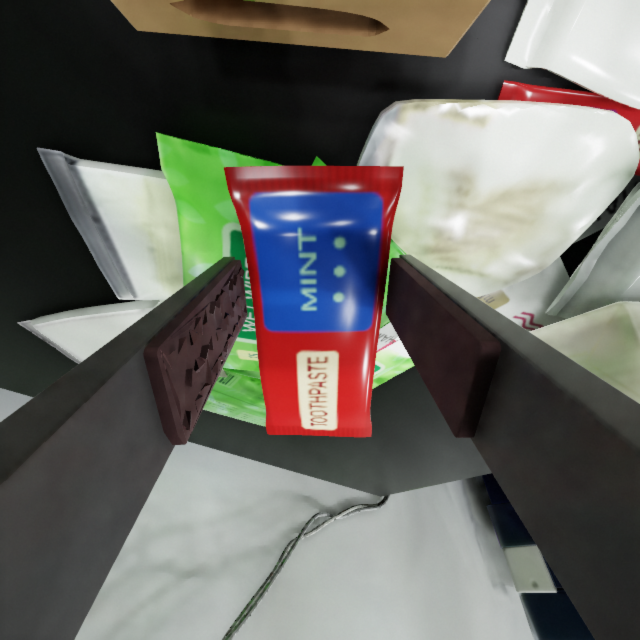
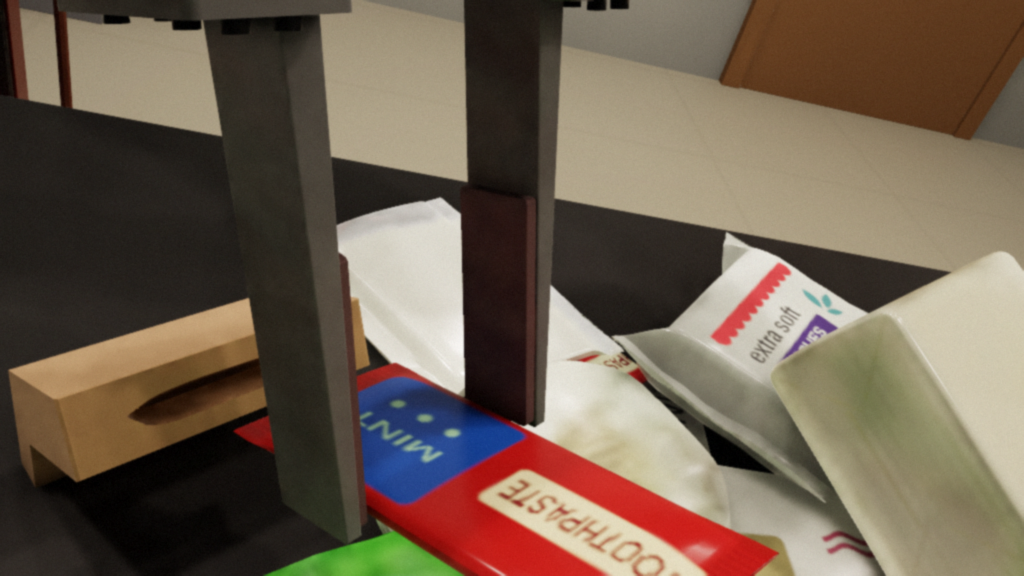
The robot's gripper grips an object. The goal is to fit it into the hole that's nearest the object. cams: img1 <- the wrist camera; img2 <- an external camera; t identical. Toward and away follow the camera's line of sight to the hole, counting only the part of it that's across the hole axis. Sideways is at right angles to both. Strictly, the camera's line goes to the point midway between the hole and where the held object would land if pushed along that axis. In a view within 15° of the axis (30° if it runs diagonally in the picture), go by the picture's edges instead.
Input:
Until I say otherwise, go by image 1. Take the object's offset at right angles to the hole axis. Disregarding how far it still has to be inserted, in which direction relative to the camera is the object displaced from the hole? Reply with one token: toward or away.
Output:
toward
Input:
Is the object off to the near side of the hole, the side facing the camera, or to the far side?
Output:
near
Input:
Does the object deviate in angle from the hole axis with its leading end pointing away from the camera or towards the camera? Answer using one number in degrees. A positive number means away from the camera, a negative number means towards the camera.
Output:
-10.7
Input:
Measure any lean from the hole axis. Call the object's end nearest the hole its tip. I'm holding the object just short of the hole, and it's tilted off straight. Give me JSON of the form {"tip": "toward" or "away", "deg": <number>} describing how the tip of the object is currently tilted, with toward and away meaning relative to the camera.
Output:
{"tip": "toward", "deg": 10.7}
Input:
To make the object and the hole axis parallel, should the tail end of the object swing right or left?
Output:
left
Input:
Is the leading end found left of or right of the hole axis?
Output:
right
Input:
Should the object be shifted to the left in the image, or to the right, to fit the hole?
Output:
It should be shifted to the left.
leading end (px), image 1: (314,164)
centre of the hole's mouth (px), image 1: (283,17)
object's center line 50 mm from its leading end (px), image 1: (318,328)
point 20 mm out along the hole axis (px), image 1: (281,116)
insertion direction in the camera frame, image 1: [0.06, -0.95, -0.29]
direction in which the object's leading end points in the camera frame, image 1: [-0.02, -0.88, -0.47]
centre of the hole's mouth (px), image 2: (227,384)
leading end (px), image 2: (320,393)
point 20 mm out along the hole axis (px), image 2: (265,400)
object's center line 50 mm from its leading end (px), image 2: (474,476)
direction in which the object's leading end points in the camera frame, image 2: [-0.77, -0.27, 0.58]
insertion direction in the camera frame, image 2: [-0.71, -0.11, 0.70]
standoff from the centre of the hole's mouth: 31 mm
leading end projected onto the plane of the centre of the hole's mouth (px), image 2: (258,370)
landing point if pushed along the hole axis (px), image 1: (321,19)
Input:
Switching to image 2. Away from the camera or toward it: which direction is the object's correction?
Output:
Toward the camera.
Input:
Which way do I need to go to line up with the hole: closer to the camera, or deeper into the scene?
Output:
Closer to the camera.
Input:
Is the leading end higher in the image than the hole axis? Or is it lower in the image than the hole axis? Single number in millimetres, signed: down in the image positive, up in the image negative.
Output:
-6
